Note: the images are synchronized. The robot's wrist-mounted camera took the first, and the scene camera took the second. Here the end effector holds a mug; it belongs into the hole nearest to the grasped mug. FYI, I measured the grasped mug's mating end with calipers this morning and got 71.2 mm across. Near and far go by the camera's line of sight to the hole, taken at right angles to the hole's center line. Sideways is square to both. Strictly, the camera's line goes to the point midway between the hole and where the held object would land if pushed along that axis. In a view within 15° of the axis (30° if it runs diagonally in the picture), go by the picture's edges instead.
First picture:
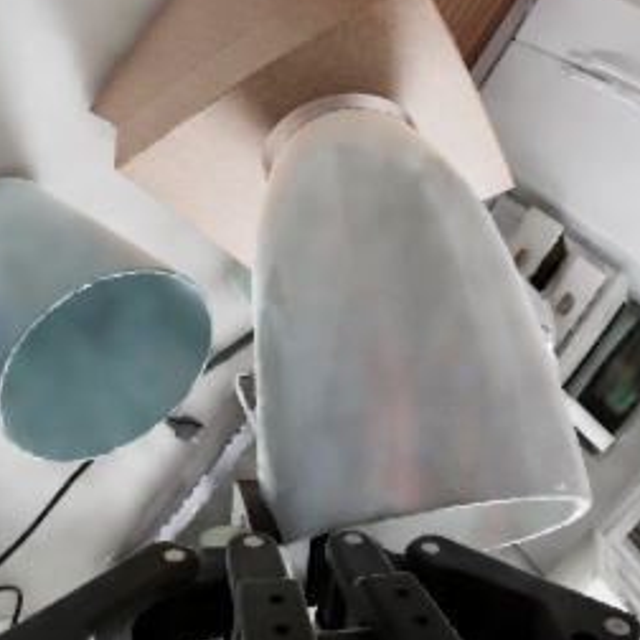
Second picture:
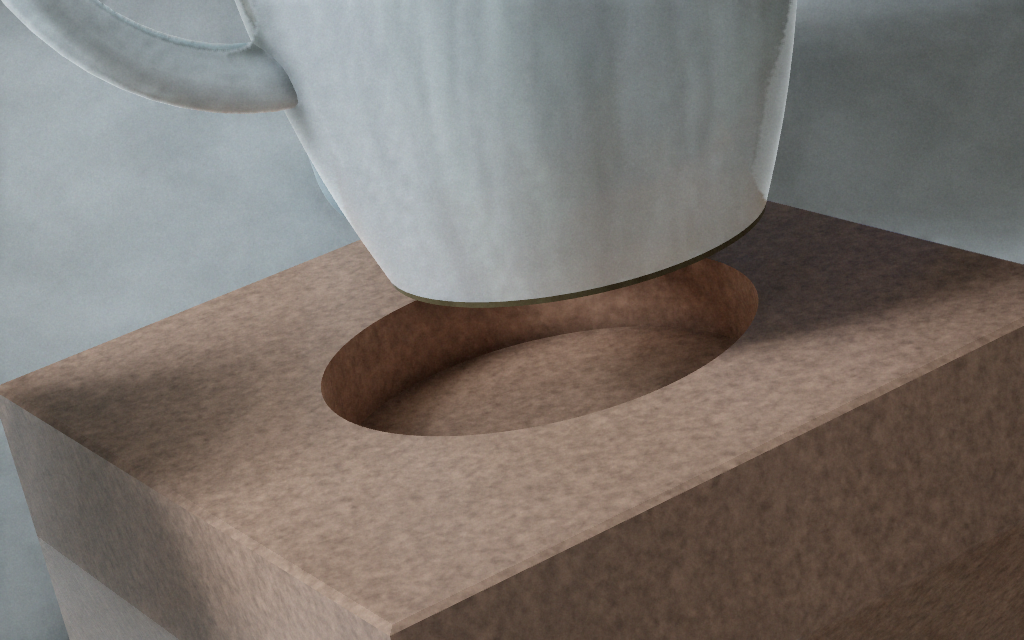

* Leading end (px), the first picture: (349, 166)
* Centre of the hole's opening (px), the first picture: (342, 159)
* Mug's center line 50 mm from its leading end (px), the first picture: (376, 262)
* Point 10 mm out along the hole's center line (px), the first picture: (348, 175)
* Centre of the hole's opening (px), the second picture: (538, 337)
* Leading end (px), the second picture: (577, 236)
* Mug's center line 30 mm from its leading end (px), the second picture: (538, 56)
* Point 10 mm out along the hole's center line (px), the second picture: (525, 280)
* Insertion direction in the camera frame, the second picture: [0.21, 0.91, 0.35]
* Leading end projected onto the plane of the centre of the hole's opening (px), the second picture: (595, 322)
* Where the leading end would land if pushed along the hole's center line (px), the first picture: (341, 143)
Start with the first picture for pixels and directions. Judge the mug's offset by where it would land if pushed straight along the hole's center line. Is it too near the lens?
Yes
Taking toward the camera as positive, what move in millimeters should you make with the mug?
-10 mm
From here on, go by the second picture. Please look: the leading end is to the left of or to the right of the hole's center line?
Right
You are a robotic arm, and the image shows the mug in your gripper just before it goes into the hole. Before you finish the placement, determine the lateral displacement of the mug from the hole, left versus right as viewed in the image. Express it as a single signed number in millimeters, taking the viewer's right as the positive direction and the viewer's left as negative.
+10 mm
